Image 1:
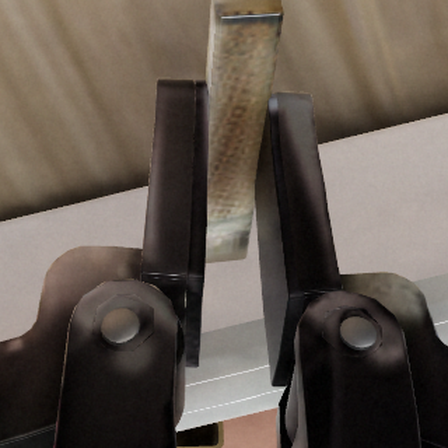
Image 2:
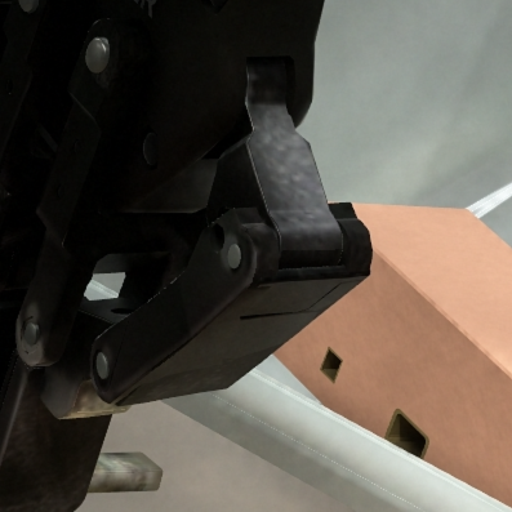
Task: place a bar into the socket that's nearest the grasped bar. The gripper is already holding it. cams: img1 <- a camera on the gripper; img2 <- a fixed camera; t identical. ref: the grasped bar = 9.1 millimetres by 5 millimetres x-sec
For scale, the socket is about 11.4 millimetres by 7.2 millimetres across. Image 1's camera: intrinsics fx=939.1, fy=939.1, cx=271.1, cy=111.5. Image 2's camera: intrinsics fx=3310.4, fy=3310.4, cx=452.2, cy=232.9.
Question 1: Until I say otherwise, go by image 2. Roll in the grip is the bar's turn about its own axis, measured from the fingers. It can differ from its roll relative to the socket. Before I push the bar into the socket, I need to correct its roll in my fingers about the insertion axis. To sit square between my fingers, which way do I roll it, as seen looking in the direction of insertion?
Clockwise
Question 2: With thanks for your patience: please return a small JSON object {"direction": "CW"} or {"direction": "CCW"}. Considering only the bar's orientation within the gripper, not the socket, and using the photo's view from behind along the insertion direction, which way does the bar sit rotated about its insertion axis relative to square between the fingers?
{"direction": "CCW"}
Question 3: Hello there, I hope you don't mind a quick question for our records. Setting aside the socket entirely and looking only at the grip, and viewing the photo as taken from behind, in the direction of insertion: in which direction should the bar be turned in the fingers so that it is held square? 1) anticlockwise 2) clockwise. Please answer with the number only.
2
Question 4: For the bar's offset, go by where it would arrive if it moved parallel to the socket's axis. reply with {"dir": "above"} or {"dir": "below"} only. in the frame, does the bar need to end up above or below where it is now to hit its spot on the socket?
{"dir": "above"}
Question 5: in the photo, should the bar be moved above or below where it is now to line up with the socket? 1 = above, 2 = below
1
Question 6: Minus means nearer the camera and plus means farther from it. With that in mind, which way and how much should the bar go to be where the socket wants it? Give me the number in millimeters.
-6.9 mm
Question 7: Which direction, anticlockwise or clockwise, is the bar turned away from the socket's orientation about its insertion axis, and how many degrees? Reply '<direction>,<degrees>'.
anticlockwise,7
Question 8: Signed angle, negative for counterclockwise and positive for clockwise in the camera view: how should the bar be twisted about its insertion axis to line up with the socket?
7°
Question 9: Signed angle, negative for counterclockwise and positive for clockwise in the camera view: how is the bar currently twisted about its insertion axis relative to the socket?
-7°
